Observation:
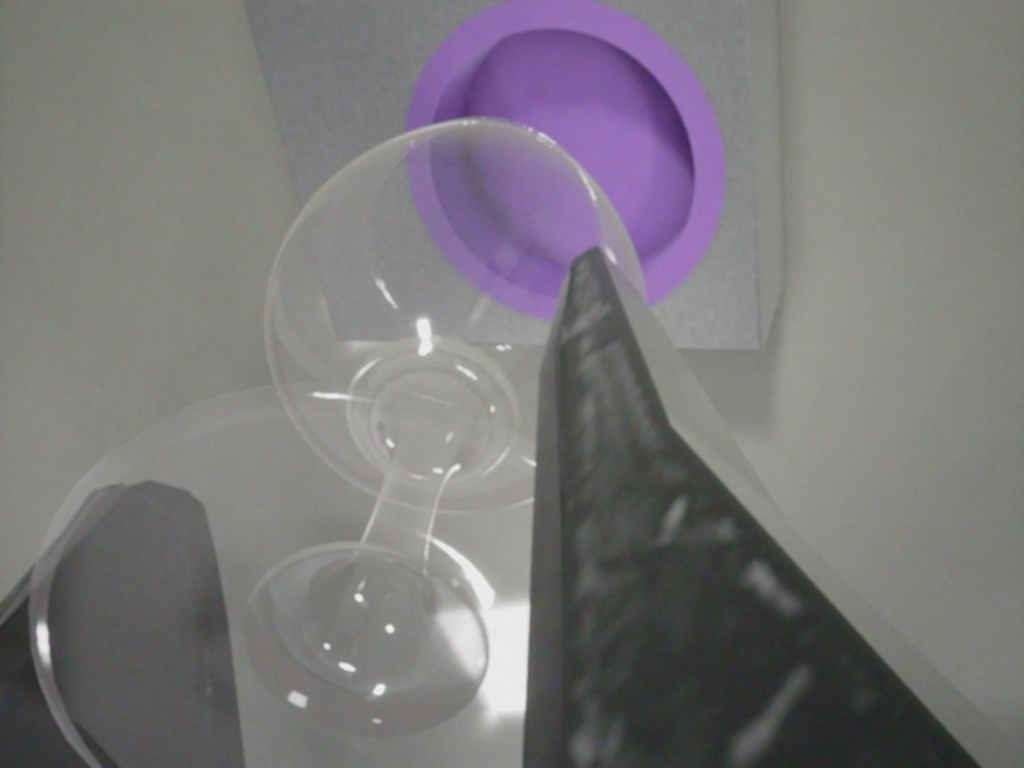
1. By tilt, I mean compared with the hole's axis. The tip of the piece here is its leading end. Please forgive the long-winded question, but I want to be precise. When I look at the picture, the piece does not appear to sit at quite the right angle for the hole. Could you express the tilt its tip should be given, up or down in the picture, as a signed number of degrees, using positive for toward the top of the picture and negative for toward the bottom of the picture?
+6.3°

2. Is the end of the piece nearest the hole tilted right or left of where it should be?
left

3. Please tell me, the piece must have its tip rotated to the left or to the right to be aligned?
To the right.

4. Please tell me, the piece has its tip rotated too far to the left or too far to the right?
Too far to the left.

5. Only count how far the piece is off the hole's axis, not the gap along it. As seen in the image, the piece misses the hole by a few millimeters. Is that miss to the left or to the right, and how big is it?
To the left, 10 mm

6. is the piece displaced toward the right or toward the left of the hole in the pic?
toward the left

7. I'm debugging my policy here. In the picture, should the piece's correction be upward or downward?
Upward

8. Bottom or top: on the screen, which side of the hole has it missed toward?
bottom
